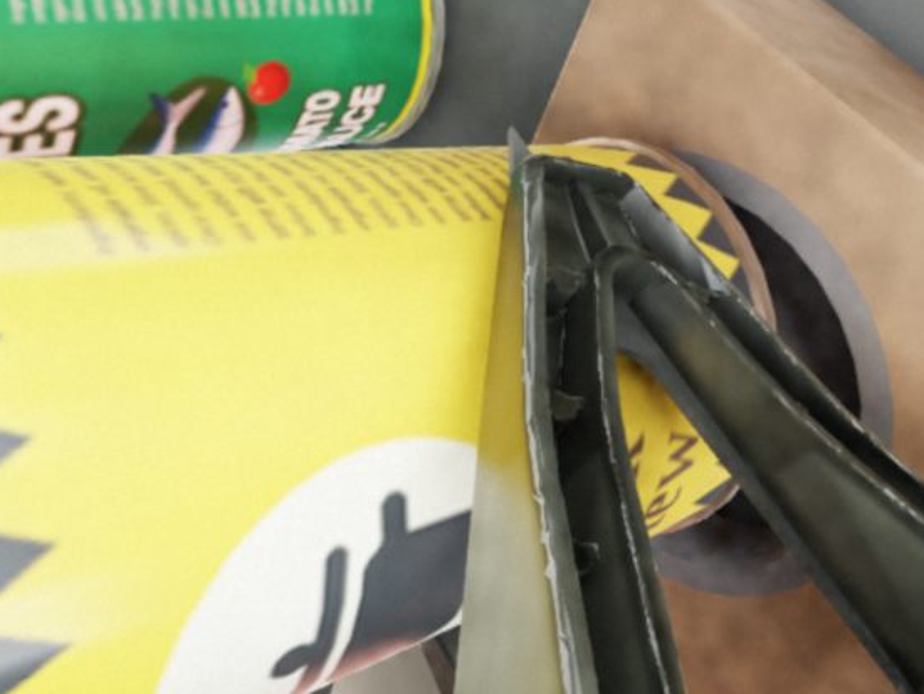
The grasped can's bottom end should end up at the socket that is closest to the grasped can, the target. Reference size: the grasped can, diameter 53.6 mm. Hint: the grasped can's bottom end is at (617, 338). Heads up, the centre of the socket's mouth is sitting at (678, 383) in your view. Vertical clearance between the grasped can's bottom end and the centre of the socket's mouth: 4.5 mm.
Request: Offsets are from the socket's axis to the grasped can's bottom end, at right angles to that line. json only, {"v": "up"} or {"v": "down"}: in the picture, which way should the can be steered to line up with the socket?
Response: {"v": "down"}
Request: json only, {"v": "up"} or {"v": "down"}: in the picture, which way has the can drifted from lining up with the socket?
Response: {"v": "up"}
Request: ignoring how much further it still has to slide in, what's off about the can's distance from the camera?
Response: it's too far
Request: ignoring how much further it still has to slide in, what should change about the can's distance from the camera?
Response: make it closer
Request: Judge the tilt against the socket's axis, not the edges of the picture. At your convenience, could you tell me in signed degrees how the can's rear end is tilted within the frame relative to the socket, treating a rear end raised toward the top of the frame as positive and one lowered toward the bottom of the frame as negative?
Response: +6.4°
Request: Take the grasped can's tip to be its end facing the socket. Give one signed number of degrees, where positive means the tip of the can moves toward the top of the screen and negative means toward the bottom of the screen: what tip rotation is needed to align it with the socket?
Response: 6.4
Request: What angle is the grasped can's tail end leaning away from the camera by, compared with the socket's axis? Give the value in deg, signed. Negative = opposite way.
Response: 0.3
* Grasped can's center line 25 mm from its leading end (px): (472, 371)
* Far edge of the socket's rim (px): (555, 433)
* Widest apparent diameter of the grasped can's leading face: 397 px
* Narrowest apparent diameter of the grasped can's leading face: 284 px
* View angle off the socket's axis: 41.5°
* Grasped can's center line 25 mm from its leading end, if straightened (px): (481, 393)
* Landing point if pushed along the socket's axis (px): (637, 330)
